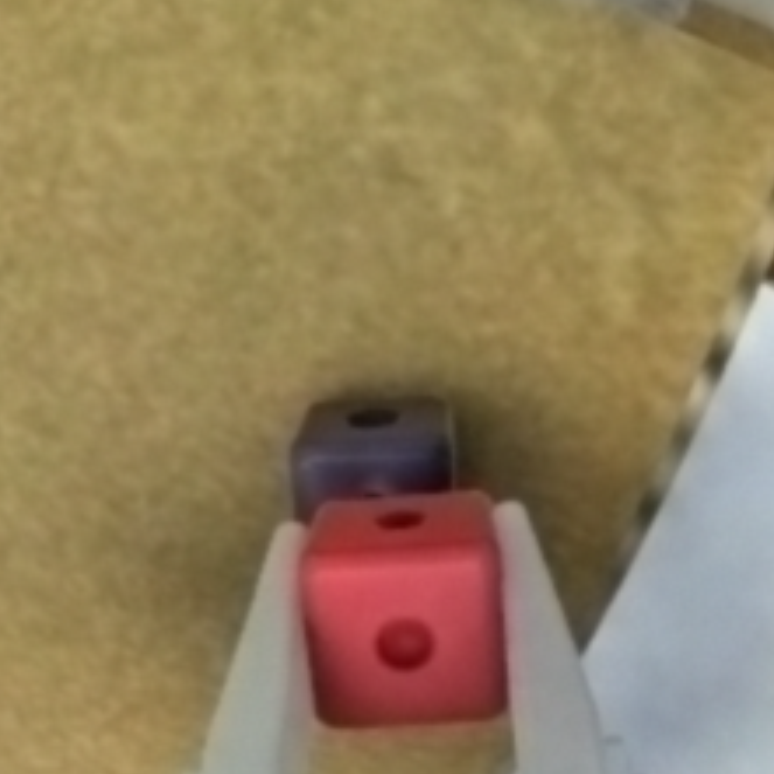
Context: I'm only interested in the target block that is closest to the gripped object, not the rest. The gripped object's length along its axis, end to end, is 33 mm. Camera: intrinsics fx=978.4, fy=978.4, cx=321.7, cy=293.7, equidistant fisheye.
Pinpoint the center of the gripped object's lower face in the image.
(410, 573)

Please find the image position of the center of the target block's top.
(372, 521)

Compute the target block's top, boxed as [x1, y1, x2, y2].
[287, 444, 453, 590]

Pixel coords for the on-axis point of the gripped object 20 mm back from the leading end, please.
(407, 614)

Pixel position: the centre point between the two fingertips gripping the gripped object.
(404, 546)

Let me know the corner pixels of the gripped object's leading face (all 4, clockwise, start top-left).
(318, 500), (488, 487), (498, 641), (335, 652)

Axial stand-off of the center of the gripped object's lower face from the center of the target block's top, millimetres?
15.8 mm

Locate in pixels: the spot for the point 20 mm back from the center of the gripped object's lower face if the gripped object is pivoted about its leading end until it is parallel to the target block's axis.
(405, 626)

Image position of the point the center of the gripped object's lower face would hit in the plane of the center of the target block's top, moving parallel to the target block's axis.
(413, 538)

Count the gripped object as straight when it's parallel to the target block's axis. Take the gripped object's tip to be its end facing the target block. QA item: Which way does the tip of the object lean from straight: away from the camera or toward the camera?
The tip leans 7° away from the camera.

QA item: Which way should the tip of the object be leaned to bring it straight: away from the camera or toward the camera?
The tip should be leaned 7° toward the camera.

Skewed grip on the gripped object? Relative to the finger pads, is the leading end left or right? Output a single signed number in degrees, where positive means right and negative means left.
0

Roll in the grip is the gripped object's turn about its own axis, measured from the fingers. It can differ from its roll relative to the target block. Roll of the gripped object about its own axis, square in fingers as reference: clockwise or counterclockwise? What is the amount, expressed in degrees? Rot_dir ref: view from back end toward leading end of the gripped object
1° clockwise

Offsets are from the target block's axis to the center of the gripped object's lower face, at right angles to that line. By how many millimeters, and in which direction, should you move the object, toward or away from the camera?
2.7 mm toward the camera

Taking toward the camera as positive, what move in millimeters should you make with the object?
2.7 mm

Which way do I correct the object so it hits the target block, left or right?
left

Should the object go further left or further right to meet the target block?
left
